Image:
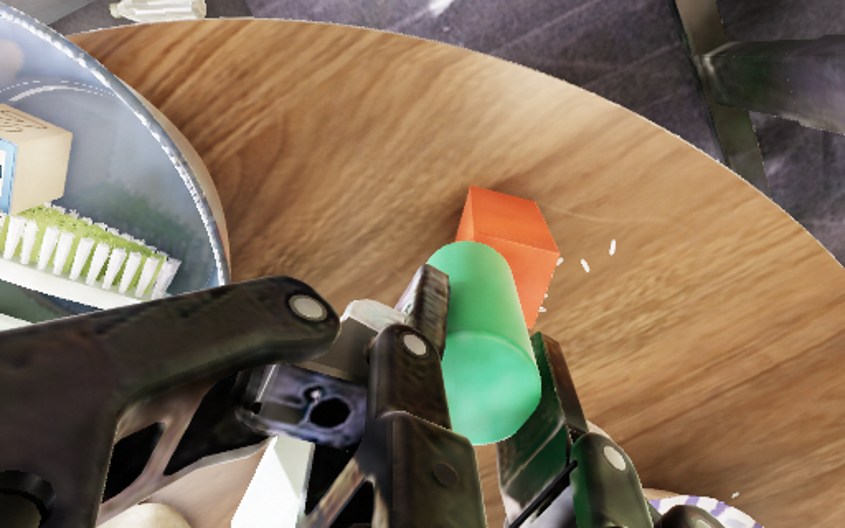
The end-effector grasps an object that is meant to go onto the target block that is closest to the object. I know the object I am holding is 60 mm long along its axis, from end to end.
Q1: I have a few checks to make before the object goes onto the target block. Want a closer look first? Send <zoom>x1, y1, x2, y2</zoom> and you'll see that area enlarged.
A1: <zoom>300, 140, 630, 470</zoom>
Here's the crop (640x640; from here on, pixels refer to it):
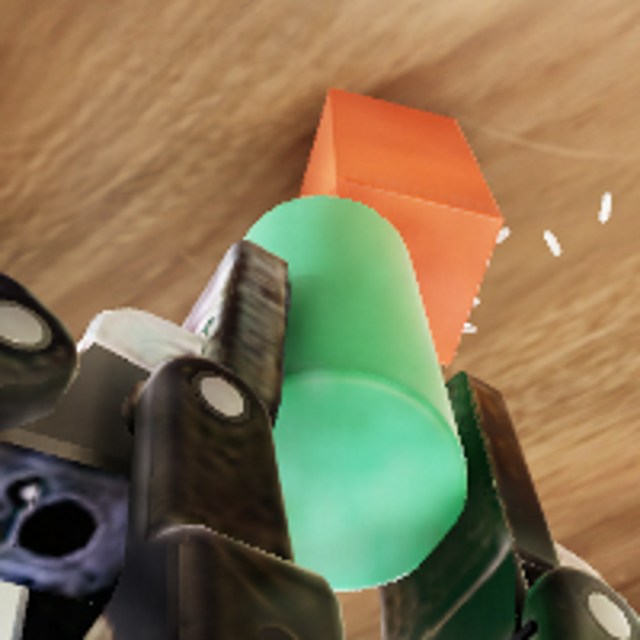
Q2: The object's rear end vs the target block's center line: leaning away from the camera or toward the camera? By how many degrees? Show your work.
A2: Leading end at (323, 276)
50 mm back along its center line: (328, 445)
If it were straight, that would be at (327, 449)
The difference has a component of 4.3 px toward the camera
At about 7.22 px/mm, that's 4.3 / 7.22 = 0.6 mm
Its rear end leans asin(0.6 / 50) = 1° that way, so its leading end points away from the camera
Final answer: Toward, 1°
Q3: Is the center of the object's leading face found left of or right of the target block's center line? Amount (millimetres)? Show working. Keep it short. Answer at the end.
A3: Leading end at (323, 276), target block at (395, 275)
Gap along the axis ≈ 4.7 mm
Pushed straight on, it lands at (322, 264)
Its miss has a component of 71.1 px left
Scale that way ≈ 6.0 px/mm
Offset = 71.1 / 6.0 = 11.8 mm
Final answer: Left, 11.8 mm
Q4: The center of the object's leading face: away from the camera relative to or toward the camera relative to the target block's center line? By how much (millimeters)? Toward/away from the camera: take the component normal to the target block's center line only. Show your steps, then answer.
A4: Leading end at (323, 276), target block at (395, 275)
Gap along the axis ≈ 4.7 mm
Pushed straight on, it lands at (322, 264)
Its miss has a component of 18.0 px toward the camera
Scale that way ≈ 5.45 px/mm
Offset = 18.0 / 5.45 = 3.3 mm
Final answer: Toward, 3.3 mm
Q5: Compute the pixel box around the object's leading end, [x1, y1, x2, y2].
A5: [235, 193, 412, 354]
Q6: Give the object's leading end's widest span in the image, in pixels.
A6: 177 px
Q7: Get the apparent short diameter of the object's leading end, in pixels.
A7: 160 px
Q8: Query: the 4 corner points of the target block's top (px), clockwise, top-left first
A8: (335, 175), (507, 218), (450, 368), (289, 328)
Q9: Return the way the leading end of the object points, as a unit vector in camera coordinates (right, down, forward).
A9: [0.07, -0.37, 0.93]
